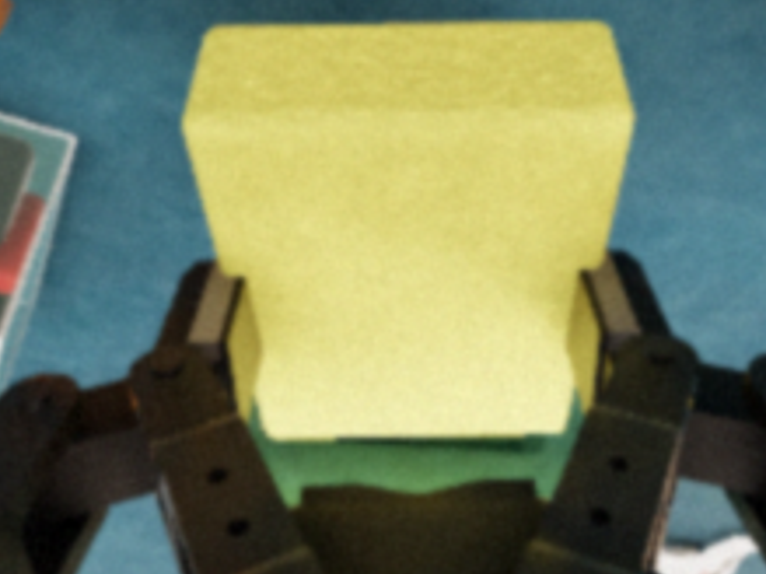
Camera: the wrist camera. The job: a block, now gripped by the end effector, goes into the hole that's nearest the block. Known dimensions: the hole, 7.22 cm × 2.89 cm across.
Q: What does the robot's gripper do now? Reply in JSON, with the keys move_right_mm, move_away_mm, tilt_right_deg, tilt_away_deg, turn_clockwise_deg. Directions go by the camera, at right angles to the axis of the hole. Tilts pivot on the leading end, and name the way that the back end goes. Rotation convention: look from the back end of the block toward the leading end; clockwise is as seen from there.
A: {"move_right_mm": -2.1, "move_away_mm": 6.7, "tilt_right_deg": 10, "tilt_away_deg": 1, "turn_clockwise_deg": 0}
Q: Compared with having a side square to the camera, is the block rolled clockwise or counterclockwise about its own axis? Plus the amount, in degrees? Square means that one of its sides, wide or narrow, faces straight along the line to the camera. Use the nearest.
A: 0 degrees
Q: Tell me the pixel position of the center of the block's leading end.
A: (415, 391)
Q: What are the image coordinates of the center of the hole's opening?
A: (405, 394)
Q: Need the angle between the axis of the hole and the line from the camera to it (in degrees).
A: 31 degrees
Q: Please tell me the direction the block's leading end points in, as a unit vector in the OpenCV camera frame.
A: [0.00, 0.69, 0.73]
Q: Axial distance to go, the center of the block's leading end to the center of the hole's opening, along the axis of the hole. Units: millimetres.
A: 13.9 mm
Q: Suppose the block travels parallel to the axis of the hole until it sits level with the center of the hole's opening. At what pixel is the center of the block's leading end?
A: (406, 418)
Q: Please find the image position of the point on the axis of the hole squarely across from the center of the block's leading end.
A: (413, 366)
